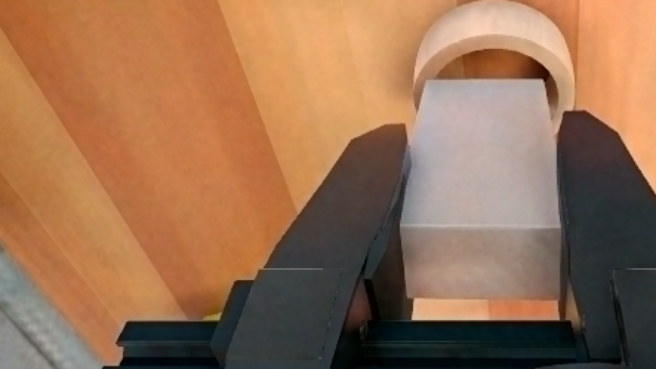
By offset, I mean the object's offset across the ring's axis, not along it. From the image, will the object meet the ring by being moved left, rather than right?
No
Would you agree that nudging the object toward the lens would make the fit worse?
No
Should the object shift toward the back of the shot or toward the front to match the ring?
Toward the front
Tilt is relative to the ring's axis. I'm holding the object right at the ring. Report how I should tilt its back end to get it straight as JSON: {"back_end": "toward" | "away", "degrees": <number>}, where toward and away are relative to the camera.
{"back_end": "away", "degrees": 16}
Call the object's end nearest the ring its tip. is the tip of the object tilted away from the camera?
yes
